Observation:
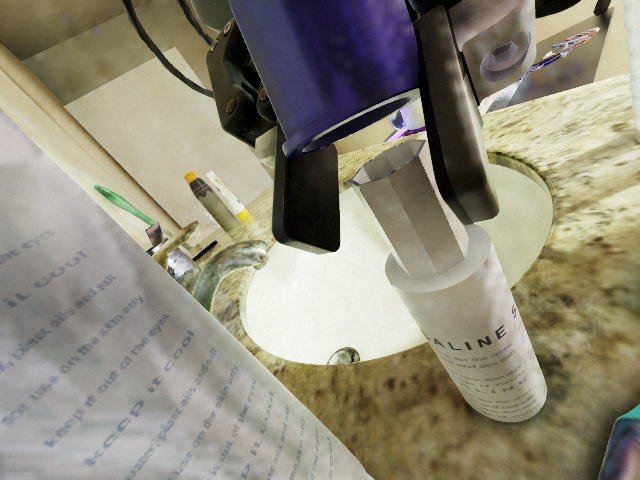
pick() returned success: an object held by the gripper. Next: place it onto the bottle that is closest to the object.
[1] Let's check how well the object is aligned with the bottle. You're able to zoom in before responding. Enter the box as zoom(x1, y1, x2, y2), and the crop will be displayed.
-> zoom(130, 0, 470, 340)
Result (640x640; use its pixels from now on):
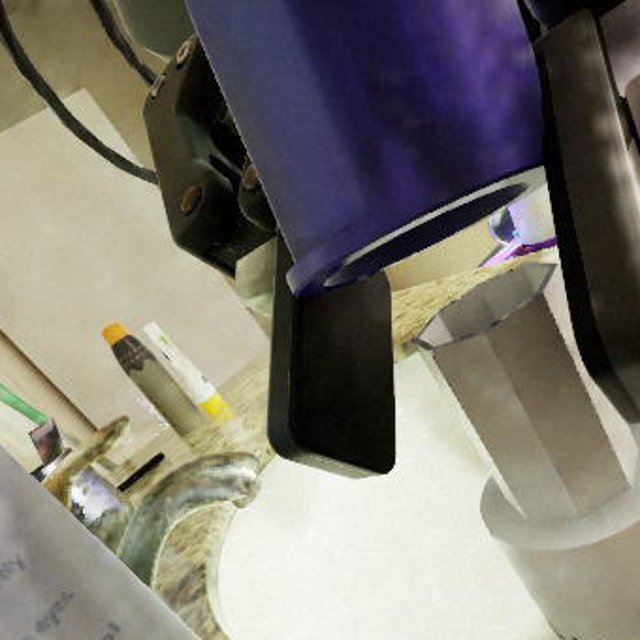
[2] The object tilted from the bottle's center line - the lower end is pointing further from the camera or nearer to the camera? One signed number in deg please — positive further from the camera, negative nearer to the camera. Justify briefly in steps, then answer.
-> If it were straight, the object would be seen about 82° from end-on
It's seen about 96° from end-on
Its rear end leans 96 - 82 = 14° further from the camera, so its lower end points nearer to the camera
So: -14
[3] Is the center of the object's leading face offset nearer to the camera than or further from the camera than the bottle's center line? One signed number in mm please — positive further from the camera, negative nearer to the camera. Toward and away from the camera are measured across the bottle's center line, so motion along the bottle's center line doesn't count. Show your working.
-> Lower end at [422, 239], bottle at [481, 304]
Gap along the axis ≈ 14.2 mm
Pushed straight on, it lands at [473, 334]
Its miss has a component of 22.0 px nearer to the camera
Scale that way ≈ 2.12 px/mm
Offset = 22.0 / 2.12 = 10.4 mm
So: -10.4
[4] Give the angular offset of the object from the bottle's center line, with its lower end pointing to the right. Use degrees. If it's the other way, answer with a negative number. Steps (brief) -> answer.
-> Lower end at [422, 239]
20 mm back along its center line: [358, 71]
If it were straight, that would be at [333, 72]
The difference has a component of 23.0 px to the right
At about 9.54 px/mm, that's 23.0 / 9.54 = 2.4 mm
Its rear end leans asin(2.4 / 20) = 7° that way, so its lower end points to the left
So: -7
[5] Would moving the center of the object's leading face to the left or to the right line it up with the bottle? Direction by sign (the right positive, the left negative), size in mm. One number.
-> +2.8
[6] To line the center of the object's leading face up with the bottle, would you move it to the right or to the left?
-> Right
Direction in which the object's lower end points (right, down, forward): [0.40, 0.89, 0.22]
